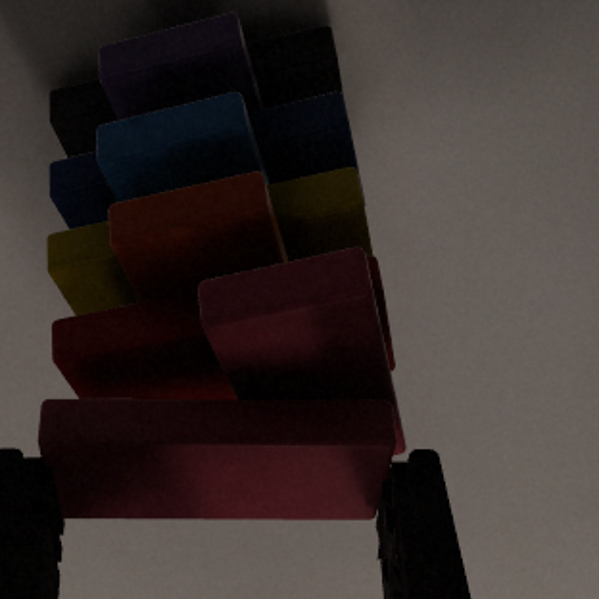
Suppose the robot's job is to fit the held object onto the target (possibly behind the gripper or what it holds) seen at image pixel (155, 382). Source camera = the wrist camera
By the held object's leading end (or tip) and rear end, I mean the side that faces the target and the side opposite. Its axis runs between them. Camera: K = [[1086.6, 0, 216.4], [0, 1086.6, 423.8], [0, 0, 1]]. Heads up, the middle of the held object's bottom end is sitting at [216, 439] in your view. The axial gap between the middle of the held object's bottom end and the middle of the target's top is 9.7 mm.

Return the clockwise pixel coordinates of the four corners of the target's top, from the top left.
[47, 361], [223, 326], [253, 401], [96, 430]
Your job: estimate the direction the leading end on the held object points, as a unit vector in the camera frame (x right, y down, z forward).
[-0.01, -0.84, 0.55]
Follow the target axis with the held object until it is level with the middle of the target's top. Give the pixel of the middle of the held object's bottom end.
[209, 375]
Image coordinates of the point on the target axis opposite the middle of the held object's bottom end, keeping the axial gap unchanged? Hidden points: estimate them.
[160, 446]
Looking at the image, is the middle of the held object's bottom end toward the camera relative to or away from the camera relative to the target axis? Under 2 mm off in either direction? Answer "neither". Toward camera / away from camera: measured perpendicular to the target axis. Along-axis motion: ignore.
neither
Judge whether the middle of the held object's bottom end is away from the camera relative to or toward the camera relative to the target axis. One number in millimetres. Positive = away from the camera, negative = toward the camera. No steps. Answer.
-1
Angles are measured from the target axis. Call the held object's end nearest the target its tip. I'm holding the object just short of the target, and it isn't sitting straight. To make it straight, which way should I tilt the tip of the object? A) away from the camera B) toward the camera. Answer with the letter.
B
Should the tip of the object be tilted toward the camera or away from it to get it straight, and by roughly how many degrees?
Toward the camera, 5.2°
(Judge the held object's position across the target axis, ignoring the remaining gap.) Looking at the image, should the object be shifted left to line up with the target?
Yes
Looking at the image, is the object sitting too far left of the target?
No
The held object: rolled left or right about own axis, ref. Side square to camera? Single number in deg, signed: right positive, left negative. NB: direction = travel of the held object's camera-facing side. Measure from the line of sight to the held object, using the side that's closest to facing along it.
+1.2
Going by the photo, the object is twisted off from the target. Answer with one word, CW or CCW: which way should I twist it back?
CCW
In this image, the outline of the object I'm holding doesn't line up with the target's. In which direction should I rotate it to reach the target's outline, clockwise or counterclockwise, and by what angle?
Counterclockwise, 13.8°.
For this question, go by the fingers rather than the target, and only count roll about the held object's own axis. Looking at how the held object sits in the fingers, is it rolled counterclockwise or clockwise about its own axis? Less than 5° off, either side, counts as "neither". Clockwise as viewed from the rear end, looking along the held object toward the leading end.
neither
